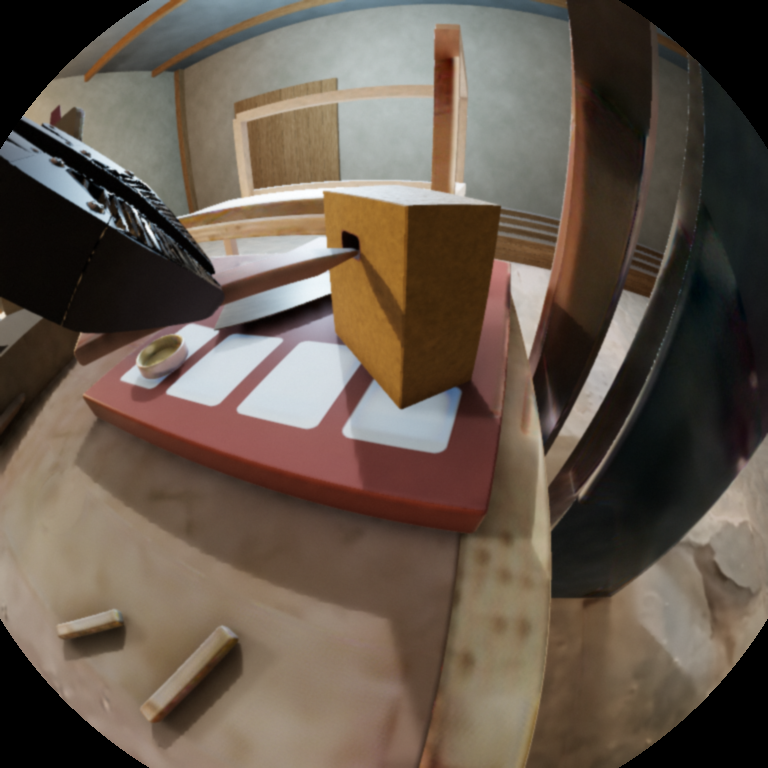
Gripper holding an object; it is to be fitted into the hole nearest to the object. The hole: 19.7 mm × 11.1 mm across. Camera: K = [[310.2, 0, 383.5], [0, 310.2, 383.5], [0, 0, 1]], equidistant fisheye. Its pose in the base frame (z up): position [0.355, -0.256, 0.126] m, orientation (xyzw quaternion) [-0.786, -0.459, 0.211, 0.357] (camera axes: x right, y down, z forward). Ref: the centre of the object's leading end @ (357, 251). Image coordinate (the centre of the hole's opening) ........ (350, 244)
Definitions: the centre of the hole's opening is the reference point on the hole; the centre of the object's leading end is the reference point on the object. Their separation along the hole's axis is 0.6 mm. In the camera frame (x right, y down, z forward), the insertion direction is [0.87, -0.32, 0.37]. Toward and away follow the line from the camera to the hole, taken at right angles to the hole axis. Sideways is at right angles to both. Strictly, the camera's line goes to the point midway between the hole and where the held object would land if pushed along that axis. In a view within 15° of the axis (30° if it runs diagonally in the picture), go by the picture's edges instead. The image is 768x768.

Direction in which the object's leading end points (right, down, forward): [0.83, -0.37, 0.42]
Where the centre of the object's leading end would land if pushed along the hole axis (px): (358, 251)

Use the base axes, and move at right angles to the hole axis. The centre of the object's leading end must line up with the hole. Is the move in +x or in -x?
-x

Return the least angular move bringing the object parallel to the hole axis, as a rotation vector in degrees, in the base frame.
[0, 0, -5]

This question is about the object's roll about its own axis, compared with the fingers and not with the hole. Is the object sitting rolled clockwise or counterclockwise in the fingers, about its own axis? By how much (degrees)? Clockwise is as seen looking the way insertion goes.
4° counterclockwise

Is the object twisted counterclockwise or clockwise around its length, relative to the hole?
Clockwise

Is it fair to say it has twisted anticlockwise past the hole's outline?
No

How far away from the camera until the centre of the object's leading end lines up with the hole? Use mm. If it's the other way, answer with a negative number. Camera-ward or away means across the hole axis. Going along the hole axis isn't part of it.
8.2

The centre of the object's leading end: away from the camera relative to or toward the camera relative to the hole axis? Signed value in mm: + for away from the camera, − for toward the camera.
-8.2

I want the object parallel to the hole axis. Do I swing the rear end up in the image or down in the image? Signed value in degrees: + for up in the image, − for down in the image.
1

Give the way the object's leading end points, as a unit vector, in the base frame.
[-0.09, 1.00, 0.00]

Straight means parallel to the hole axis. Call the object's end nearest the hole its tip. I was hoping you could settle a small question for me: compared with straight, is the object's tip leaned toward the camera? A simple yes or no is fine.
No

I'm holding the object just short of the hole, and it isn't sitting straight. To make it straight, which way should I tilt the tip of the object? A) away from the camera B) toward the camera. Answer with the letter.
B
